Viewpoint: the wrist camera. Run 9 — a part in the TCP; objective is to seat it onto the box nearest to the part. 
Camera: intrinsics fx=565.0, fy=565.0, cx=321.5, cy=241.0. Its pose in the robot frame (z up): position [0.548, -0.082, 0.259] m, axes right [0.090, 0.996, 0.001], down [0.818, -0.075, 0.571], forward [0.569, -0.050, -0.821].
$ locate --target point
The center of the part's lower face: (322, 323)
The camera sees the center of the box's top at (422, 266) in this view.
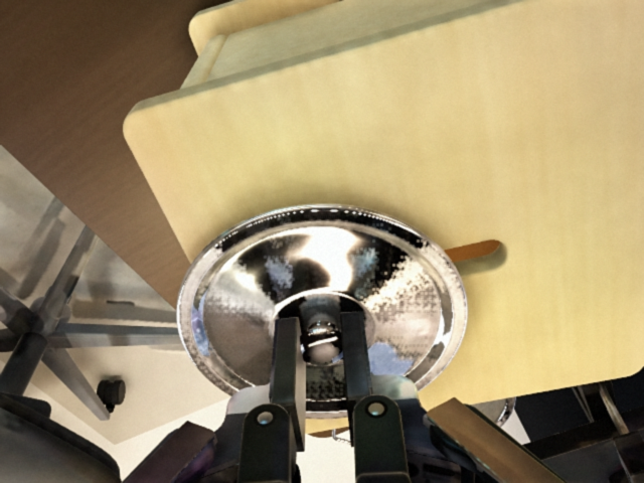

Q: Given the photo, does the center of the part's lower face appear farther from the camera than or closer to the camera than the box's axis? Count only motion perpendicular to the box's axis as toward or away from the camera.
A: farther

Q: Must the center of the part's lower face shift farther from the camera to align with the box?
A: no

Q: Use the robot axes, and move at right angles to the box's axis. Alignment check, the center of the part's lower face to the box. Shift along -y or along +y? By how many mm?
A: +y, 34.7 mm

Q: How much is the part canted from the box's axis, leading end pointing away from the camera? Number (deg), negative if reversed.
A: -1

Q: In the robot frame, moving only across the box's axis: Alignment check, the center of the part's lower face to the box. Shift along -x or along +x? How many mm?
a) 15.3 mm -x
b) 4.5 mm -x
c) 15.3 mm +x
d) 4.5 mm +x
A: a

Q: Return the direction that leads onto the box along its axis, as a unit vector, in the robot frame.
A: [0.00, 0.00, -1.00]

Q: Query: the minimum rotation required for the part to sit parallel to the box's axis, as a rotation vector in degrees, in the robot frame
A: [0, -1, 0]

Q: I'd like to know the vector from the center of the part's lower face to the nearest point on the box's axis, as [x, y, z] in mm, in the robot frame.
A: [-15.3, 34.7, 0.0]
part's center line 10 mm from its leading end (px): (322, 345)
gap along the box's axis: 7.5 mm
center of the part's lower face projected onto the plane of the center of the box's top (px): (322, 308)
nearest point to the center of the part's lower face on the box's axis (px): (425, 281)
